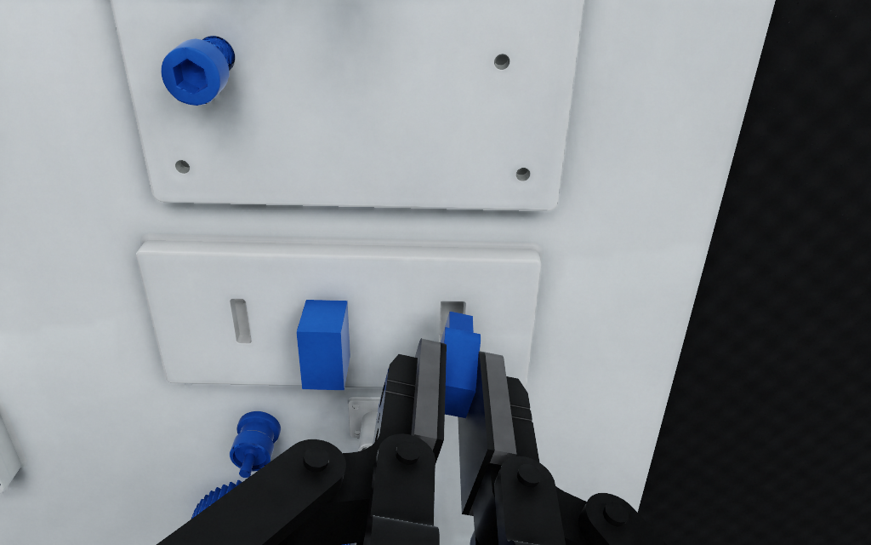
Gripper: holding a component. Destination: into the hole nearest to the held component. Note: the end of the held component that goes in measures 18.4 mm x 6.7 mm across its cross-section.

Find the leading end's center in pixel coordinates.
(453,338)
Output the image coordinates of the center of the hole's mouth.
(452,328)
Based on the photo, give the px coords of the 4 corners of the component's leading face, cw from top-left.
(449,311), (472,315), (456,365), (434,360)
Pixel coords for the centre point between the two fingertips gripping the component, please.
(452,389)
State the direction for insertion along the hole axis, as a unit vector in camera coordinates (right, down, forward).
[0.01, -0.53, 0.85]
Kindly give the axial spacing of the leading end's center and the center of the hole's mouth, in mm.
11.9 mm
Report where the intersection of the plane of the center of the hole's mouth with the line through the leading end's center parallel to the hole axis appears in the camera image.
(452,314)
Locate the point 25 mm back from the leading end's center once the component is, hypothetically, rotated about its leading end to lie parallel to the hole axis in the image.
(454,398)
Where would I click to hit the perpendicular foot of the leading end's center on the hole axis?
(452,352)
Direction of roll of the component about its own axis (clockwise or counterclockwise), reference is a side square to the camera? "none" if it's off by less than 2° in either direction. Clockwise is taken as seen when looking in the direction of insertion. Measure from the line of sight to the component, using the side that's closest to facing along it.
clockwise
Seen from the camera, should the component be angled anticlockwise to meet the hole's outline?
Yes
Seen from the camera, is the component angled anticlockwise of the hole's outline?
No
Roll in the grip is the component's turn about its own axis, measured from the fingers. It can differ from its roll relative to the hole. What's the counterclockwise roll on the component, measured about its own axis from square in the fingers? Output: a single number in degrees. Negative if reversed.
1
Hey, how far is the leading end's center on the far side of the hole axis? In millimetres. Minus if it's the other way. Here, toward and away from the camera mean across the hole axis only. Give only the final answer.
-5.0
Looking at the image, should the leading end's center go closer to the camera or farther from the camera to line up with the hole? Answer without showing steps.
farther
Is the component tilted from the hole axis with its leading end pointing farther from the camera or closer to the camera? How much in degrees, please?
closer, 1°
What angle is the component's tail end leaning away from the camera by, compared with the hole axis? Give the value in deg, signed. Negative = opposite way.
1
